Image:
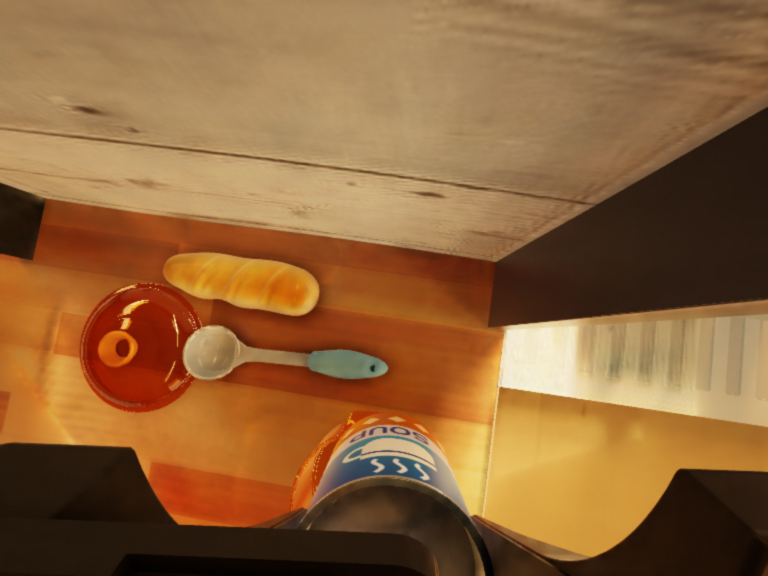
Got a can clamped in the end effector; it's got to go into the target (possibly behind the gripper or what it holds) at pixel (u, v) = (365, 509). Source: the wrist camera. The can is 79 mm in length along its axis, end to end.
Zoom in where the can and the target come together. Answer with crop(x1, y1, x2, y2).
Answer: crop(210, 206, 580, 576)
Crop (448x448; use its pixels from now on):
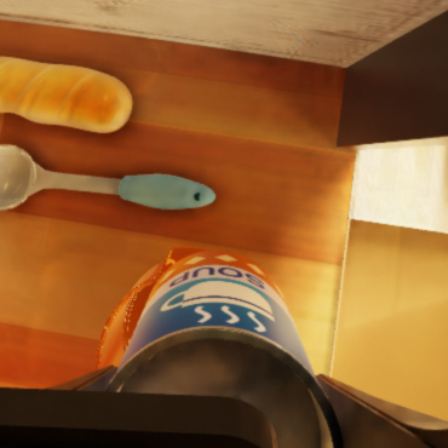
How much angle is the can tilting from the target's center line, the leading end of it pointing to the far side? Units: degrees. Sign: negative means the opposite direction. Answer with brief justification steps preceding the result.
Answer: If it were straight, the can would be seen about 24° from end-on
It's seen about 24° from end-on
Its rear end leans 24 - 24 = 0°
=> 0
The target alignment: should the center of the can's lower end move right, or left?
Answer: left
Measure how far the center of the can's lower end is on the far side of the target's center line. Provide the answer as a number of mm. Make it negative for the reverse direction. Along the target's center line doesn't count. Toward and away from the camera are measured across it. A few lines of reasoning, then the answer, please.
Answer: Leading end at [216, 325], target at [188, 367]
Gap along the axis ≈ 2.5 mm
Pushed straight in, it lands at [216, 322]
Its miss has a component of 49.2 px to the near side
Scale that way ≈ 2.32 px/mm
Offset = 49.2 / 2.32 = 21.2 mm
=> -21.2
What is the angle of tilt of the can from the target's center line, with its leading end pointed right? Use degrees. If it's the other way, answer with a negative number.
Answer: -1
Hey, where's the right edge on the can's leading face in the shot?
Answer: [289, 335]
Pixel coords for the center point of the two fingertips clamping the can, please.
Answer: [212, 381]
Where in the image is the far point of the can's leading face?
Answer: [207, 401]
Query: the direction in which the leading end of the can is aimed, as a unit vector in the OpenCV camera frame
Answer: [0.02, 0.08, 1.00]
